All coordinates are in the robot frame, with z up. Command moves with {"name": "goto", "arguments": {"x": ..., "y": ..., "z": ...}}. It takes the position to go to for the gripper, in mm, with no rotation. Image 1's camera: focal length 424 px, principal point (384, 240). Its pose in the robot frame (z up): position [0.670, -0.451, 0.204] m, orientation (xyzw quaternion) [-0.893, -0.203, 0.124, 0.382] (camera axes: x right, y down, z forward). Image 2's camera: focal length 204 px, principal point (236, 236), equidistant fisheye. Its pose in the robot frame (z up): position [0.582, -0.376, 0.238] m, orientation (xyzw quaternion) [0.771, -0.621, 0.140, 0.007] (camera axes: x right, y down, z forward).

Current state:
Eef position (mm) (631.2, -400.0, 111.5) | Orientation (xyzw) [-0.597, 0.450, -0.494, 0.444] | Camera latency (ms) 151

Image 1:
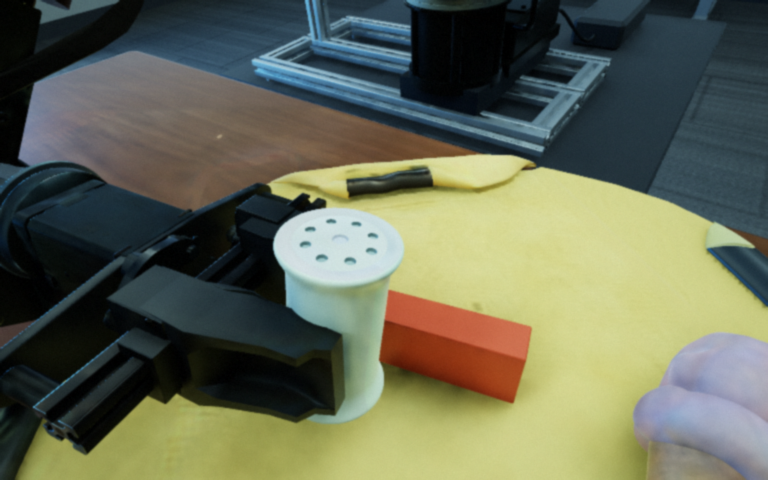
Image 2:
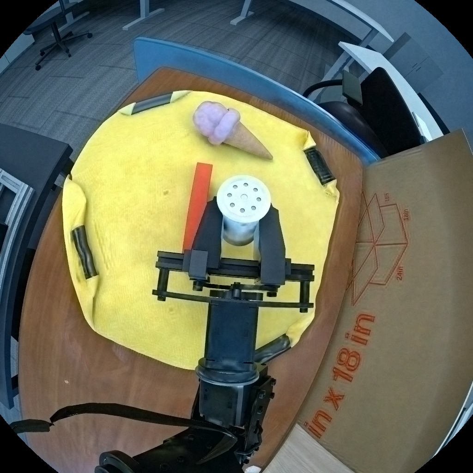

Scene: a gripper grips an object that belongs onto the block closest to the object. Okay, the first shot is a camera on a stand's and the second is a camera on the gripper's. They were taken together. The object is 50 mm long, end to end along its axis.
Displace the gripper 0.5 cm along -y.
{"name": "goto", "arguments": {"x": 631.2, "y": -405.0, "z": 111.5}}
